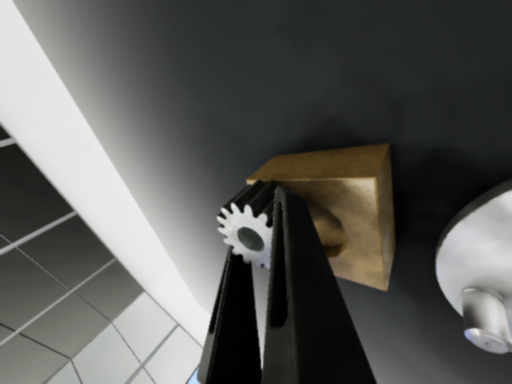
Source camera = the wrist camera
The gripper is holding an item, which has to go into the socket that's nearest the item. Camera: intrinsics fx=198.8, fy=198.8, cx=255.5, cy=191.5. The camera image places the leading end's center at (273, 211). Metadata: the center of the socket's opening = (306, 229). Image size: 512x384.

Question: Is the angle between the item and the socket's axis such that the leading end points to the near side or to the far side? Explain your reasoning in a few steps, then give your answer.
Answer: If it were straight, the item would be seen about 52° from end-on
It's seen about 45° from end-on
Its tail end leans 52 - 45 = 7° to the near side, so its leading end points to the far side
Answer: Far side

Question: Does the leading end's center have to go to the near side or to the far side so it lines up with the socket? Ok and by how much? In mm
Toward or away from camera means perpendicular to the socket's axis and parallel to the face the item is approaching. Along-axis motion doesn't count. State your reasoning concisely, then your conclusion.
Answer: Leading end at (273, 211), socket at (306, 229)
Gap along the axis ≈ 4.4 mm
Pushed straight in, it lands at (276, 207)
Its miss has a component of 0.1 px to the near side
Scale that way ≈ 1.1 px/mm
Offset = 0.1 / 1.1 = 0.1 mm
Answer: Far side, 0.1 mm

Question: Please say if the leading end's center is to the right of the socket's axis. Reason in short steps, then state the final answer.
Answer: Leading end at (273, 211), socket at (306, 229)
Gap along the axis ≈ 4.4 mm
Pushed straight in, it lands at (276, 207)
Its miss has a component of 36.6 px left
Scale that way ≈ 1.76 px/mm
Offset = 36.6 / 1.76 = 20.8 mm
Answer: No
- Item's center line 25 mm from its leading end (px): (250, 239)
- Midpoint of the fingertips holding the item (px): (261, 214)
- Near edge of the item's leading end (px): (288, 186)
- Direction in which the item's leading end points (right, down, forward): [0.51, -0.48, 0.72]
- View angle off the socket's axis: 50 degrees
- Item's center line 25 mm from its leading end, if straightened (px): (247, 241)
